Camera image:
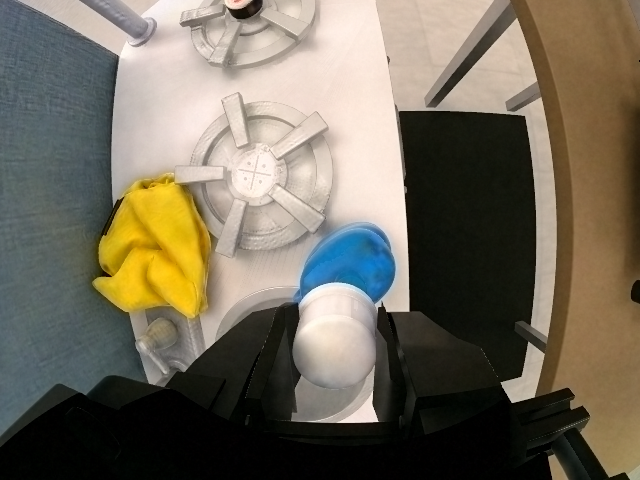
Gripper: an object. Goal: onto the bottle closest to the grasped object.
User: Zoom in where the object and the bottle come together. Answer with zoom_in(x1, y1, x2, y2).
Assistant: zoom_in(250, 230, 400, 380)
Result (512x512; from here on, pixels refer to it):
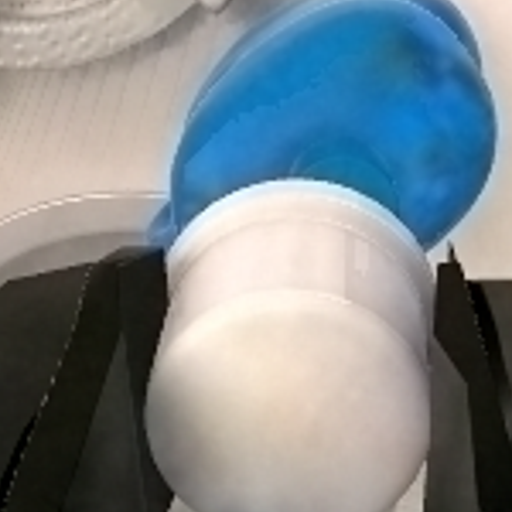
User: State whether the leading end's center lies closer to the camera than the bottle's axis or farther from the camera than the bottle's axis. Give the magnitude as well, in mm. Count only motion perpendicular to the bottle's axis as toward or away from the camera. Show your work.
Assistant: Leading end at [296, 314], bottle at [341, 210]
Gap along the axis ≈ 45.0 mm
Pushed straight on, it lands at [304, 189]
Its miss has a component of 22.2 px closer to the camera
Scale that way ≈ 7.19 px/mm
Offset = 22.2 / 7.19 = 3.1 mm
=> Closer, 3.1 mm
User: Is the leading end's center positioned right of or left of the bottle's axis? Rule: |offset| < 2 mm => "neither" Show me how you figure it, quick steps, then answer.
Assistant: Leading end at [296, 314], bottle at [341, 210]
Gap along the axis ≈ 45.0 mm
Pushed straight on, it lands at [304, 189]
Its miss has a component of 37.0 px left
Scale that way ≈ 7.48 px/mm
Offset = 37.0 / 7.48 = 4.9 mm
=> Left
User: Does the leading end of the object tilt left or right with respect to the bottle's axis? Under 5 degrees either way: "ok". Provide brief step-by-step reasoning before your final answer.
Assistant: Leading end at [296, 314]
20 mm back along its center line: [289, 408]
If it were straight, that would be at [289, 417]
The difference has a component of 0.9 px right
At about 14.09 px/mm, that's 0.9 / 14.09 = 0.1 mm
Its back end leans asin(0.1 / 20) = 0° that way
=> ok
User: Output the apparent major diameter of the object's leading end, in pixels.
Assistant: 282 px
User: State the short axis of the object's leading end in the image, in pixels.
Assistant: 261 px
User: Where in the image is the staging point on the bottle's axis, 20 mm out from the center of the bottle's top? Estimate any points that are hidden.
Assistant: [345, 258]
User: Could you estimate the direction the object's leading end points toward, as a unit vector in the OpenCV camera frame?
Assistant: [0.08, -0.06, 0.99]
